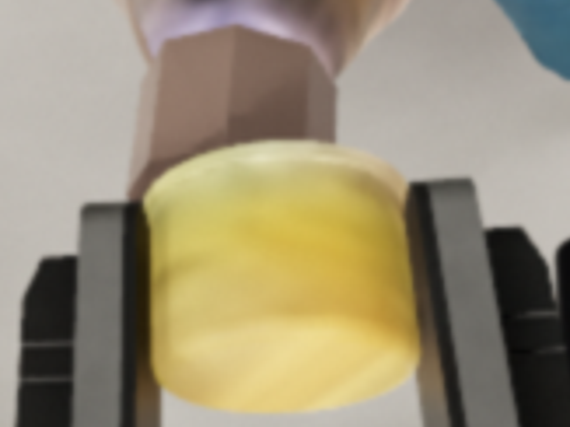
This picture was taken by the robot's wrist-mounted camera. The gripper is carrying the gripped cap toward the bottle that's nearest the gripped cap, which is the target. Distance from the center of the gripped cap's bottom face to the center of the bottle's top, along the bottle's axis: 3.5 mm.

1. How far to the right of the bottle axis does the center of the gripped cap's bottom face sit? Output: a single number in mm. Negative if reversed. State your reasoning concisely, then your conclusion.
Leading end at (274, 205), bottle at (227, 202)
Gap along the axis ≈ 3.5 mm
Pushed straight on, it lands at (276, 180)
Its miss has a component of 46.9 px to the right
Scale that way ≈ 7.87 px/mm
Offset = 46.9 / 7.87 = 6.0 mm
Answer: 6.0
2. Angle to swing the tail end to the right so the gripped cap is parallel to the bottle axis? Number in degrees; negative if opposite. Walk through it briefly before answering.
Leading end at (274, 205)
20 mm back along its center line: (285, 360)
If it were straight, that would be at (263, 358)
The difference has a component of 22.2 px to the right
At about 8.74 px/mm, that's 22.2 / 8.74 = 2.5 mm
Its tail end leans asin(2.5 / 20) = 7° that way, so its leading end points to the left
Answer: -7
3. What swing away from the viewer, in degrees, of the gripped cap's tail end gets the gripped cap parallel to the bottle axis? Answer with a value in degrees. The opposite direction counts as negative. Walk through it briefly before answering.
If it were straight, the gripped cap would be seen about 62° from end-on
It's seen about 64° from end-on
Its tail end leans 64 - 62 = 2° away from the viewer, so its leading end points toward the viewer
Answer: -2
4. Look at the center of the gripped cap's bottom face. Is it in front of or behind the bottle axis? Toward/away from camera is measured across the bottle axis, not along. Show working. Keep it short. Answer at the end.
Leading end at (274, 205), bottle at (227, 202)
Gap along the axis ≈ 3.5 mm
Pushed straight on, it lands at (276, 180)
Its miss has a component of 25.5 px toward the viewer
Scale that way ≈ 3.82 px/mm
Offset = 25.5 / 3.82 = 6.7 mm
Answer: In front
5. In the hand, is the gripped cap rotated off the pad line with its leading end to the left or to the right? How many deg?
0°
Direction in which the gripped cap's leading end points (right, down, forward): [-0.03, -0.89, 0.45]
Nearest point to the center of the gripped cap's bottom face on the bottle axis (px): (225, 226)
